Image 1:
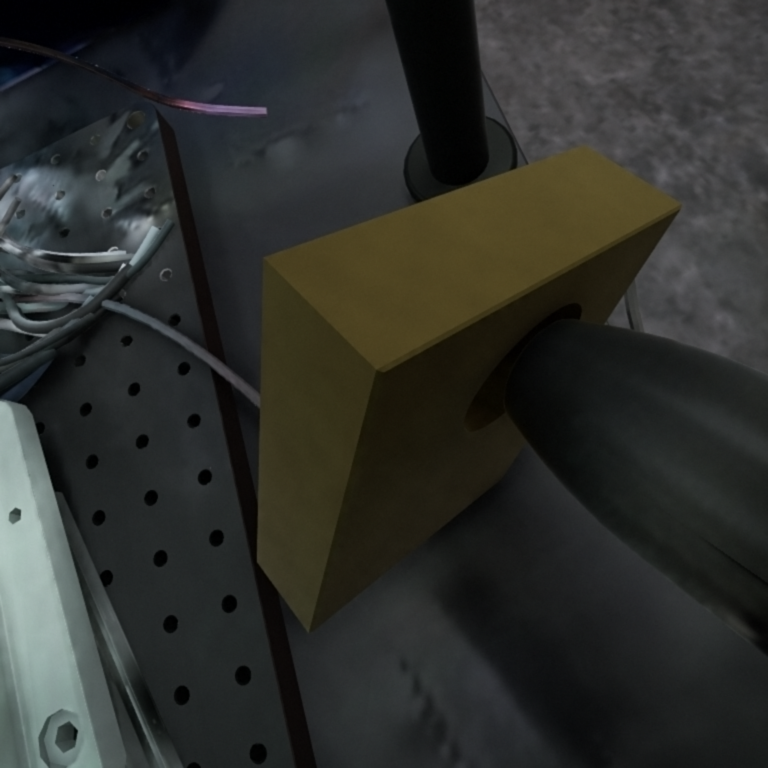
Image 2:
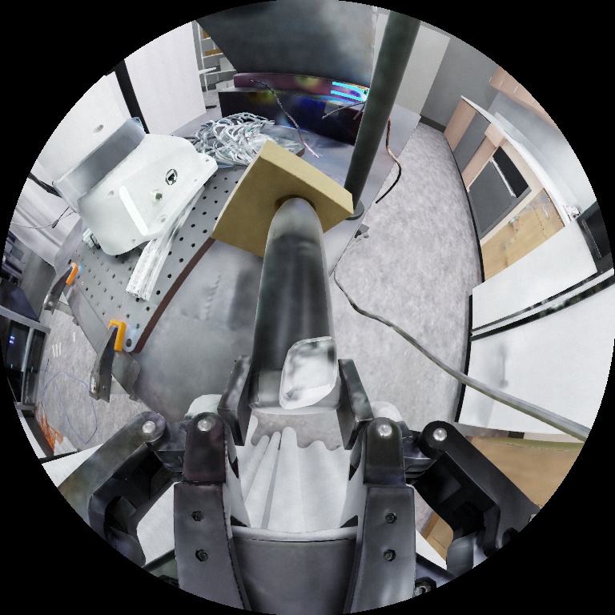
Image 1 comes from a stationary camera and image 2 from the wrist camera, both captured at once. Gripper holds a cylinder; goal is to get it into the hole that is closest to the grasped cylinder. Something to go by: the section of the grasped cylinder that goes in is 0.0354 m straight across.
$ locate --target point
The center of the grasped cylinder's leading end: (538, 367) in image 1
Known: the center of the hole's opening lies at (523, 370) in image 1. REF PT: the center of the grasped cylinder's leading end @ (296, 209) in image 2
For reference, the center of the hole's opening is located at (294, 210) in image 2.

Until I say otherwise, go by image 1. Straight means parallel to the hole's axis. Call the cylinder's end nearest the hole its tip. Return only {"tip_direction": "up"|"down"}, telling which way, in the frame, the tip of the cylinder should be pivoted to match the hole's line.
{"tip_direction": "up"}

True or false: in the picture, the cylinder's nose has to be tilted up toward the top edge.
True

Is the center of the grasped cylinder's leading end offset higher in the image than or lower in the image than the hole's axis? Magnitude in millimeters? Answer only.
3 mm higher

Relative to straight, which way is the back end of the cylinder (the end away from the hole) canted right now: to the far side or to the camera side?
Camera side

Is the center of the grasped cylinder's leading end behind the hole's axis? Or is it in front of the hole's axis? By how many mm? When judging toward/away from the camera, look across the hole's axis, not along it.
4 mm in front

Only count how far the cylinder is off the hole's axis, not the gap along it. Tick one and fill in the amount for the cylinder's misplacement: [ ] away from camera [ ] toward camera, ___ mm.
Toward camera, 4 mm
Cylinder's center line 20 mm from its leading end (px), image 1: (617, 416)
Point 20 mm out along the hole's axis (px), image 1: (592, 430)
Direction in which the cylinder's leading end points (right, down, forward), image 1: [-0.62, -0.50, 0.61]
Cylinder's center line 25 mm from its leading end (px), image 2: (295, 226)
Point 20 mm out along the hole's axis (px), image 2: (291, 227)
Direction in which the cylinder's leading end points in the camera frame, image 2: [-0.03, -0.83, 0.55]
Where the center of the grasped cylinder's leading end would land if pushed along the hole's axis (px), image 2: (296, 207)
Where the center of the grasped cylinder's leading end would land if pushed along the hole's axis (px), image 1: (528, 359)

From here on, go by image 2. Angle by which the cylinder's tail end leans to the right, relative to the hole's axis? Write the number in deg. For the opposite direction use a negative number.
3
